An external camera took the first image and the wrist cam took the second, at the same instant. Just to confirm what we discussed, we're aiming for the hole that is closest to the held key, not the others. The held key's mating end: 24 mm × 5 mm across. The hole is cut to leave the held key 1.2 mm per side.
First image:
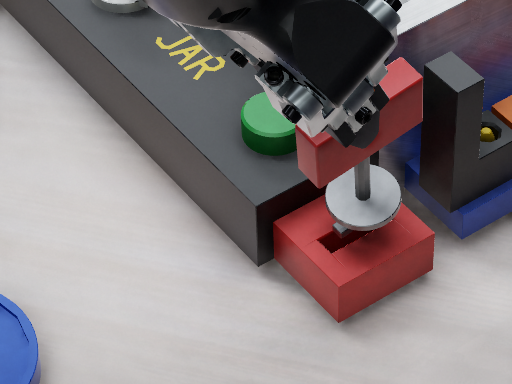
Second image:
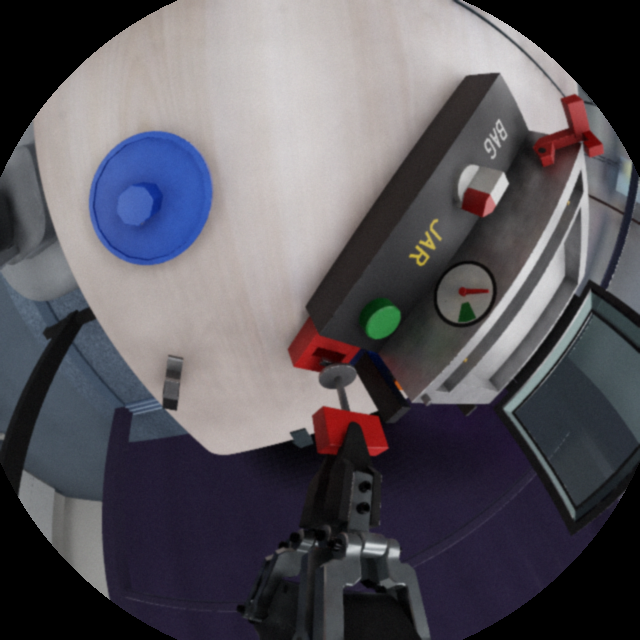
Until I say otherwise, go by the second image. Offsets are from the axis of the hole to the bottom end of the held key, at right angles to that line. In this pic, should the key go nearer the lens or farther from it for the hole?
Nearer
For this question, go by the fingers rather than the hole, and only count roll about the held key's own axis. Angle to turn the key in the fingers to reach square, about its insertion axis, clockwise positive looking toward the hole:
-6°
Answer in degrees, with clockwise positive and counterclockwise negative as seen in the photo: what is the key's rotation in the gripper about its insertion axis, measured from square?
+6°
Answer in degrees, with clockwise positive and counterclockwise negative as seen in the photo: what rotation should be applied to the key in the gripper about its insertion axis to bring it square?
-6°
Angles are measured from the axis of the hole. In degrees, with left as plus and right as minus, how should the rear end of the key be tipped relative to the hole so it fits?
-10°
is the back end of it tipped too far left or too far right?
left
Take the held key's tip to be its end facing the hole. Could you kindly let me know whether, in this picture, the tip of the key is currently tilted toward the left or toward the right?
The tip is tilted toward the right.
